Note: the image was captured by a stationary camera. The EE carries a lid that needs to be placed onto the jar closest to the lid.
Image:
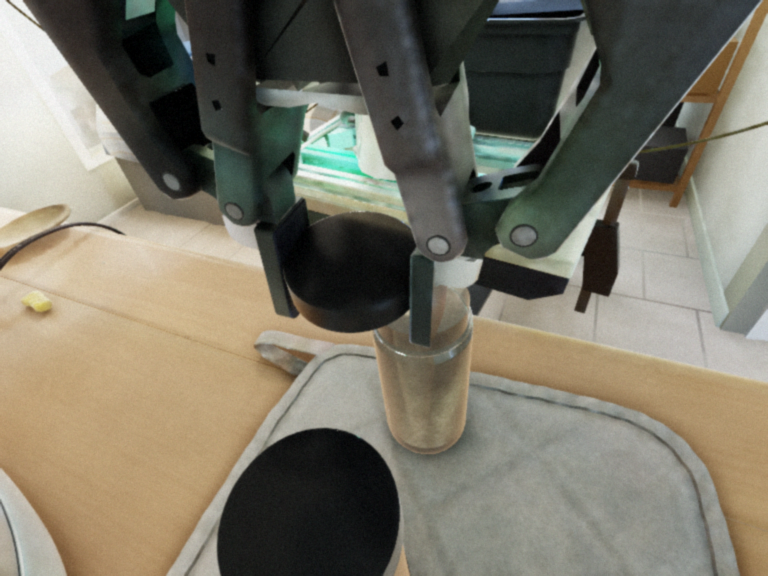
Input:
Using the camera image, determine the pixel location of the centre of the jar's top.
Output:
(420, 297)
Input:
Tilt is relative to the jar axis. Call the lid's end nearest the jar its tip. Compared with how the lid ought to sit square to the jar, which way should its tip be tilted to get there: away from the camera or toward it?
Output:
Toward it
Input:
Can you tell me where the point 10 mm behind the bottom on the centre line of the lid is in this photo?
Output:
(352, 256)
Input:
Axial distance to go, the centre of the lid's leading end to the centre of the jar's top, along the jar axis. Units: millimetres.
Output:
17.9 mm
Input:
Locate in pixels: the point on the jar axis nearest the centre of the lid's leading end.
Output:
(418, 259)
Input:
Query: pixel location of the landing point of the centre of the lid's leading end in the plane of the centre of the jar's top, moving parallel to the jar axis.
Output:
(364, 315)
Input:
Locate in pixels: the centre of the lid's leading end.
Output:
(356, 278)
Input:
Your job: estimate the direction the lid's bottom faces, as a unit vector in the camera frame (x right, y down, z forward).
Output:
[0.07, 0.65, 0.76]
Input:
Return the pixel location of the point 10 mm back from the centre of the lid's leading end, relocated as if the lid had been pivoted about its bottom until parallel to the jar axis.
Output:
(352, 254)
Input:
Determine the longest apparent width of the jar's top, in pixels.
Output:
98
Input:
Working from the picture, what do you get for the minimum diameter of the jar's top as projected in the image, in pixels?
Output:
68
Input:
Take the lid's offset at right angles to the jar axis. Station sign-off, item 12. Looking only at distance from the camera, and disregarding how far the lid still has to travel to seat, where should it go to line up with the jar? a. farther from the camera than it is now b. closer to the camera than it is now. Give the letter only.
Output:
a
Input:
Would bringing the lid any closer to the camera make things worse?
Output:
Yes
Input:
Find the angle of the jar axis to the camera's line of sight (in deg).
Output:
46
